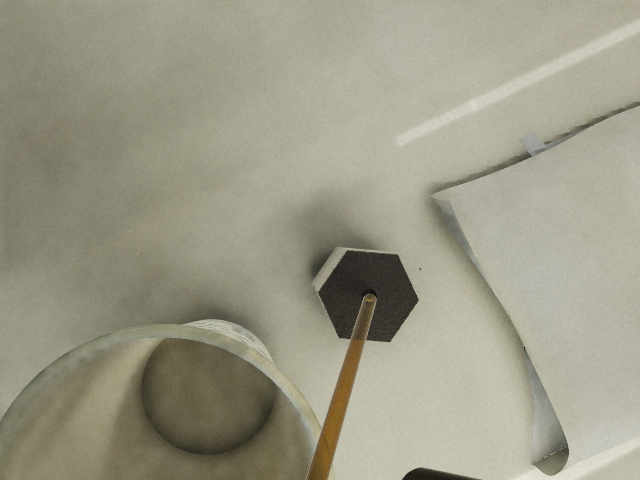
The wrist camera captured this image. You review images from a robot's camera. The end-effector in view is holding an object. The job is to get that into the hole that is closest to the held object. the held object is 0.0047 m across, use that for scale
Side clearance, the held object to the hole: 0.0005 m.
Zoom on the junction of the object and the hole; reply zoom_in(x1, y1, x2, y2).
zoom_in(330, 250, 430, 350)
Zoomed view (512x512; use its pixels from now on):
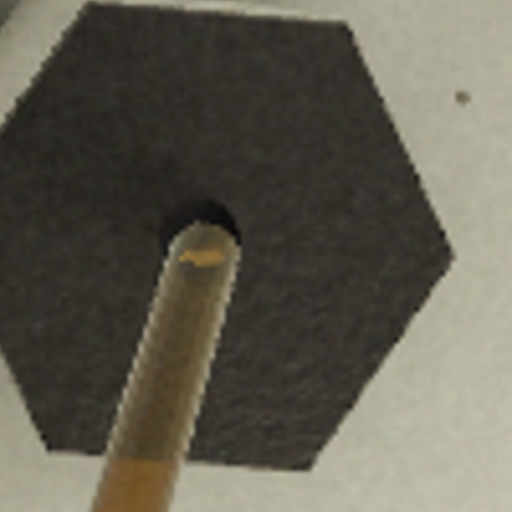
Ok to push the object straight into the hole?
No. Tilt the object's rear end 15 deg to the right and 19 deg toward the top of the picture, pivoting on its leading end. Then slide it straight in.
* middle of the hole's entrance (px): [199, 238]
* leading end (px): [206, 249]
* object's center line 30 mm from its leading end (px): [146, 451]
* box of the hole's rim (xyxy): [158, 197, 239, 278]
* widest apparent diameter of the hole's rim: 82 px
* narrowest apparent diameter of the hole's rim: 79 px
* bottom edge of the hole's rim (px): [199, 278]
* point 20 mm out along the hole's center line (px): [241, 269]
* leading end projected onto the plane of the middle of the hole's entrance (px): [198, 243]
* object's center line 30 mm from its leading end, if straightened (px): [275, 302]
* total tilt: 24 deg
